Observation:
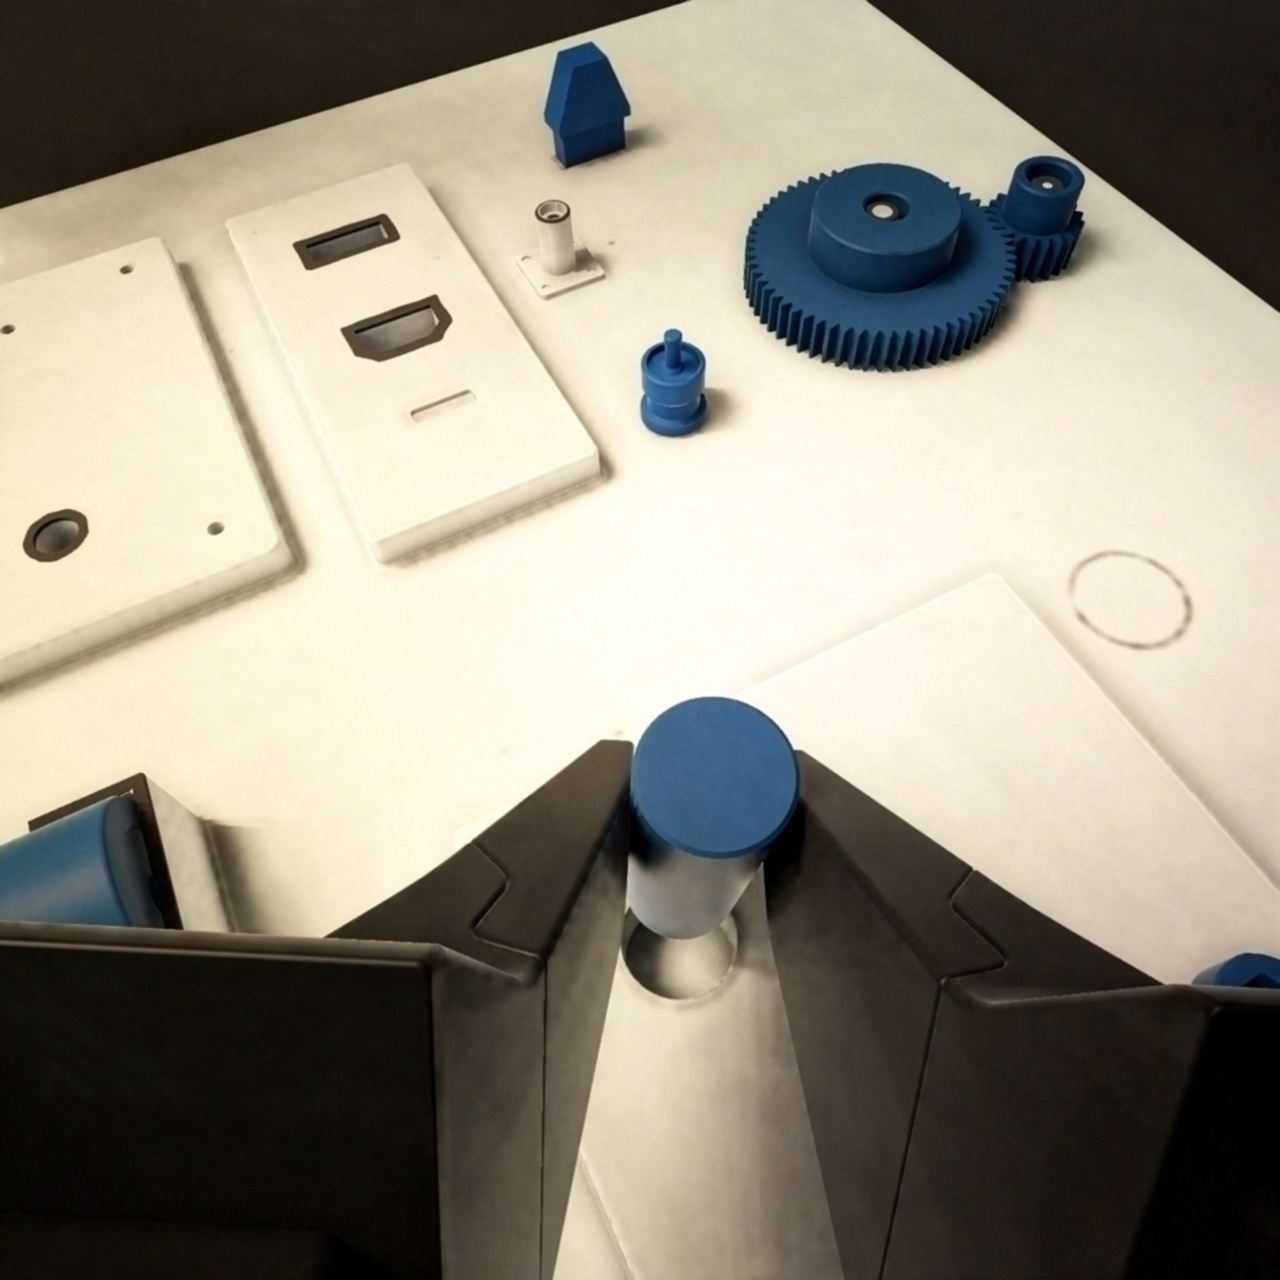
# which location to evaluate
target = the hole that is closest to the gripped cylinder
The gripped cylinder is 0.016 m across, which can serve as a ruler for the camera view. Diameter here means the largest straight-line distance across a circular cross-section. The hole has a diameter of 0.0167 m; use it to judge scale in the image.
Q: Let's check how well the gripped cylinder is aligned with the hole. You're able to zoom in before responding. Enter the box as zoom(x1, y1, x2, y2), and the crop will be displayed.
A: zoom(470, 600, 890, 1020)
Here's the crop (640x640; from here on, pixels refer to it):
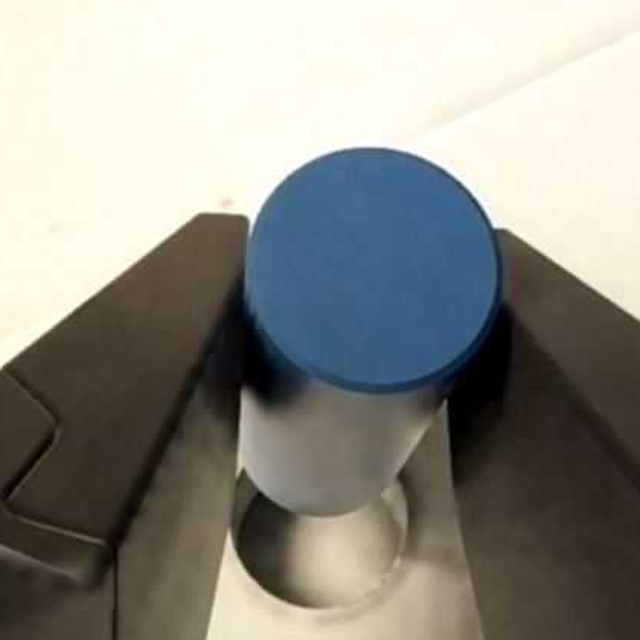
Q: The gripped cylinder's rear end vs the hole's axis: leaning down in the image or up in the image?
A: Down
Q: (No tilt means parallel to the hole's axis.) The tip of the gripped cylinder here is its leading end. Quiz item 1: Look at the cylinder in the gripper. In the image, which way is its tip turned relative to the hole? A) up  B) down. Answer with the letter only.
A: A
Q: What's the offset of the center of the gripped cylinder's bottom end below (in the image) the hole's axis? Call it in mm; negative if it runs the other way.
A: -6.1
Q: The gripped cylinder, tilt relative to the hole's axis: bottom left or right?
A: Left
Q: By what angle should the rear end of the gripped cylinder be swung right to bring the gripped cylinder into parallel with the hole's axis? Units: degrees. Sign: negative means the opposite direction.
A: -4
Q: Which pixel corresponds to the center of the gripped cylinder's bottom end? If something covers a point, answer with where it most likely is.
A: [320, 428]
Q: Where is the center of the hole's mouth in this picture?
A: [318, 514]
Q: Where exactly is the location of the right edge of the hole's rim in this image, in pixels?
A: [406, 513]
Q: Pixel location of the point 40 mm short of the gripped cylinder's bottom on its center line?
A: [362, 305]
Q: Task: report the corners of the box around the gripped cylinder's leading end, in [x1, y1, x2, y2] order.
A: [235, 344, 406, 517]
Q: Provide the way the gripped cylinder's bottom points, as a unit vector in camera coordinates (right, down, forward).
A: [-0.03, 0.44, 0.90]
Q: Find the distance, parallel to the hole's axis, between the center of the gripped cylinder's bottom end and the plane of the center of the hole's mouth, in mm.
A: Hard to tell when looking along the axis: about 0 to 15 mm. A side view would help.
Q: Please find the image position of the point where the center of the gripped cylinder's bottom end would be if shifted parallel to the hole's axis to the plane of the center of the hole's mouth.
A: [320, 451]
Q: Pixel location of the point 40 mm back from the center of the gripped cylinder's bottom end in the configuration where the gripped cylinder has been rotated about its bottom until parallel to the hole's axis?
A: [321, 258]
